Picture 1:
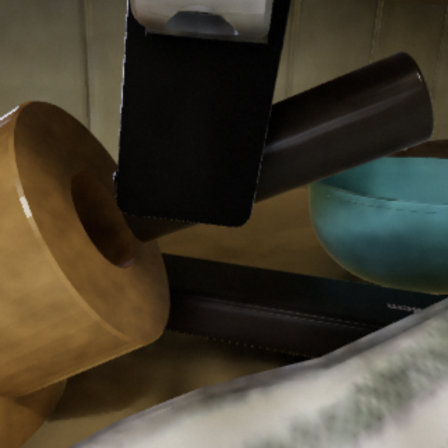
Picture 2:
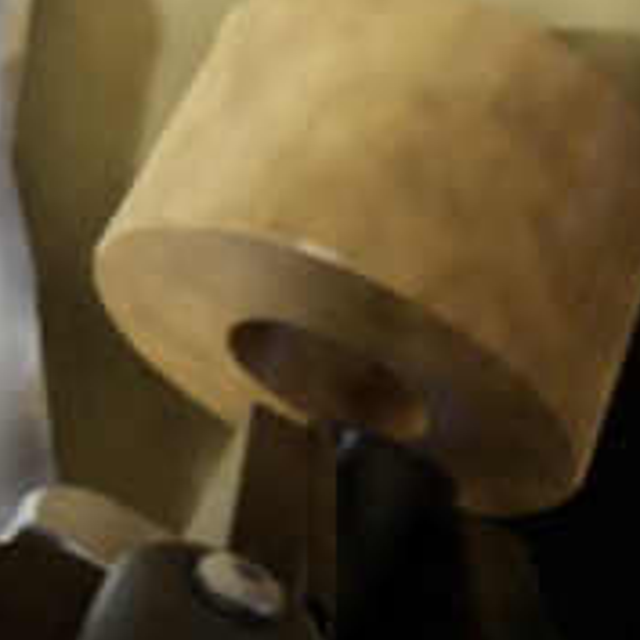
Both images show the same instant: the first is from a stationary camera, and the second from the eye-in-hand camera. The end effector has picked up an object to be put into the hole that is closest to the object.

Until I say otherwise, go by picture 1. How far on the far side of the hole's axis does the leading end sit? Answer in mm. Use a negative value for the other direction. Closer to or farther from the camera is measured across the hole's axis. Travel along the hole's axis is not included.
7
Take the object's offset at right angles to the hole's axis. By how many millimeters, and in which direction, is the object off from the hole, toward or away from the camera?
7 mm away from the camera
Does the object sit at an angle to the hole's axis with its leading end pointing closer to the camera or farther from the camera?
Closer
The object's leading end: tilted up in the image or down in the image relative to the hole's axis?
Up
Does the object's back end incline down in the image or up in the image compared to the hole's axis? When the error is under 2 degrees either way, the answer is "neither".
Down
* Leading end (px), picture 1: [127, 208]
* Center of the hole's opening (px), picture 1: [104, 219]
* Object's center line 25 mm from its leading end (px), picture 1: [261, 156]
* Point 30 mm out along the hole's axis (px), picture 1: [270, 131]
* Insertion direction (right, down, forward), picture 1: [-0.85, 0.40, 0.33]
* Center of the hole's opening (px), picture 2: [325, 381]
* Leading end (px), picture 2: [388, 448]
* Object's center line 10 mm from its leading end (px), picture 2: [341, 563]
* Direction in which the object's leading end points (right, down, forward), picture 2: [0.41, -0.80, 0.43]
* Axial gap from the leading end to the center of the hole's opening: 2 mm
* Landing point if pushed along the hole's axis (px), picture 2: [397, 428]
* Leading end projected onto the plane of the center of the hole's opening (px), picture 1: [118, 212]
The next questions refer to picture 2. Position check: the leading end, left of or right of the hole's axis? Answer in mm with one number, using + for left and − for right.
-7
